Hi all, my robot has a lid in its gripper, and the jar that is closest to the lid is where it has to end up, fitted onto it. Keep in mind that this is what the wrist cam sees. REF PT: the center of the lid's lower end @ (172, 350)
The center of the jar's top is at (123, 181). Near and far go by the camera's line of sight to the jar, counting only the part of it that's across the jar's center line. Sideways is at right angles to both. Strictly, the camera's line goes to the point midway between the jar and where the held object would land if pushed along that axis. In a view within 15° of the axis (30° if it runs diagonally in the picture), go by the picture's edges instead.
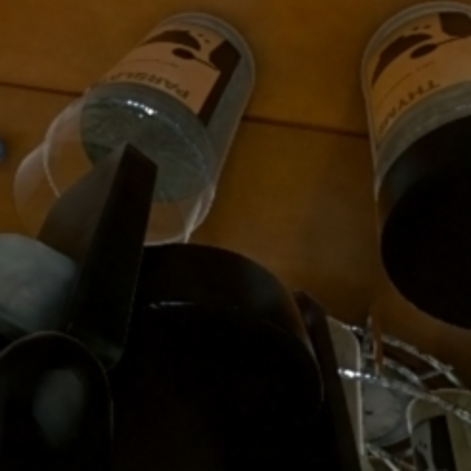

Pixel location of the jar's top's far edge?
(101, 236)
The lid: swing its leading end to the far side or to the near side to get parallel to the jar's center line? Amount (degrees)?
Near side, 14.3 degrees
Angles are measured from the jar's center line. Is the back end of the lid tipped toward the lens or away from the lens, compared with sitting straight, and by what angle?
Toward the lens, 14.3°
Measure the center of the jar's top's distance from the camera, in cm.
11.4 cm
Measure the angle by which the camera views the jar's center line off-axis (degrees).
43.4 degrees
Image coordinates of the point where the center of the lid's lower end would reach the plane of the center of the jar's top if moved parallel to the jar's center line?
(220, 206)
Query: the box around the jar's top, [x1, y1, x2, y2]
[41, 101, 209, 247]
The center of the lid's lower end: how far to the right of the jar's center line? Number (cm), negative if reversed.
2.4
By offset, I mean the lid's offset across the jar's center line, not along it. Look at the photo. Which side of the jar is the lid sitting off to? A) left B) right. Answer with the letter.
B
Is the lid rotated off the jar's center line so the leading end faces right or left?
Left
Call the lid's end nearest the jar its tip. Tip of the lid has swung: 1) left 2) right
1
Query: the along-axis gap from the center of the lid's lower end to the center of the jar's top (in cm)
3.9 cm
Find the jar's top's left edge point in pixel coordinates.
(41, 141)
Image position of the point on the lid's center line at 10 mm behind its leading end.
(173, 406)
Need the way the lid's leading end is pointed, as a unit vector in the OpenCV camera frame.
[-0.12, -0.42, 0.90]
